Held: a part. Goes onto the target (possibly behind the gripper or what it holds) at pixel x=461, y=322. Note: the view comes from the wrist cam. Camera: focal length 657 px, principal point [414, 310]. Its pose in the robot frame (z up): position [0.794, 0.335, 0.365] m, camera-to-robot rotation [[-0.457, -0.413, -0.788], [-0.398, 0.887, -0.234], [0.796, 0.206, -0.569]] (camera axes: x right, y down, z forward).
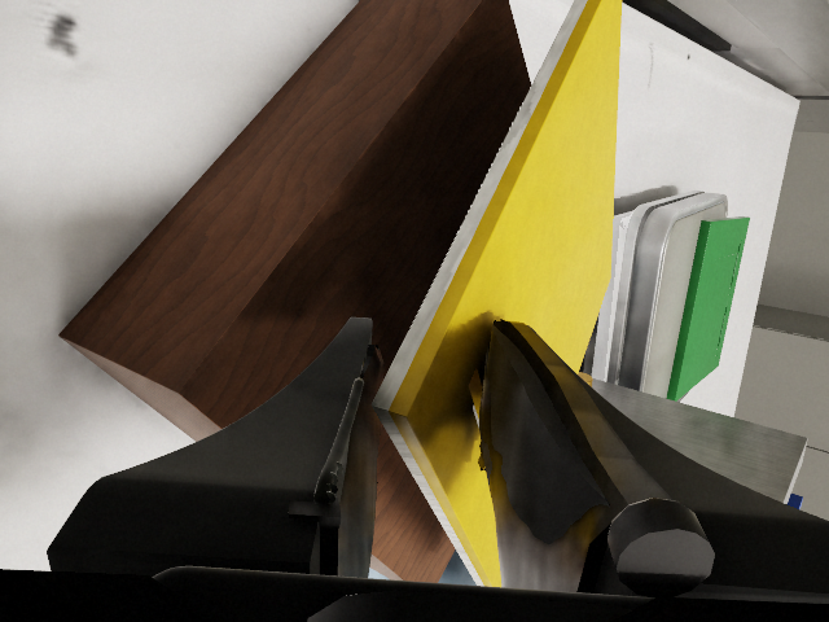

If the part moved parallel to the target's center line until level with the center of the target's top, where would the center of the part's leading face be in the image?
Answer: [457, 293]
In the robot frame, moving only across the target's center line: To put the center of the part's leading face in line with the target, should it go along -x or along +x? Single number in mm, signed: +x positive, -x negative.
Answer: -8.1
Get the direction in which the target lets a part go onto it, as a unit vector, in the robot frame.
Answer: [0.00, 0.00, -1.00]
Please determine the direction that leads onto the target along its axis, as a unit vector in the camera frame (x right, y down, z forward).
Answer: [-0.80, -0.21, 0.57]
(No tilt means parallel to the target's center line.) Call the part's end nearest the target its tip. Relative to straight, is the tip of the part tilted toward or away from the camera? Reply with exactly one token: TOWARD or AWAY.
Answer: TOWARD
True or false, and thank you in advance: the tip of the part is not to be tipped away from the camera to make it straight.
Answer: False
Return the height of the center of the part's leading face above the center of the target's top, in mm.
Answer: 23.2 mm
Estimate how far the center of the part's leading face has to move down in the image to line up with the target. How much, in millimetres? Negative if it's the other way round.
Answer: +7.5
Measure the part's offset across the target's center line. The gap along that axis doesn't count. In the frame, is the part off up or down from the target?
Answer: up
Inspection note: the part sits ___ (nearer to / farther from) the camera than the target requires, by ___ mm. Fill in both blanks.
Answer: Nearer to, 6.1 mm
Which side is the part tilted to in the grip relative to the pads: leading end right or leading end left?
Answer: Left
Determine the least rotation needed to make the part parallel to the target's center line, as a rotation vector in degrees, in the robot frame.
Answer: [-4, 11, 0]
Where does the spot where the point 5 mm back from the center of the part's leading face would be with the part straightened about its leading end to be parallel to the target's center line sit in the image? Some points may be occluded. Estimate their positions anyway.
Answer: [549, 314]
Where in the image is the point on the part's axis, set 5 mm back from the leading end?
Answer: [551, 315]
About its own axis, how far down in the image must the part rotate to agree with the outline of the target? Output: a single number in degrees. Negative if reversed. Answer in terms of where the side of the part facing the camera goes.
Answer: 0
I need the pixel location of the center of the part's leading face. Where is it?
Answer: [532, 310]
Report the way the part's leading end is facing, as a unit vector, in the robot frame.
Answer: [0.19, 0.06, -0.98]
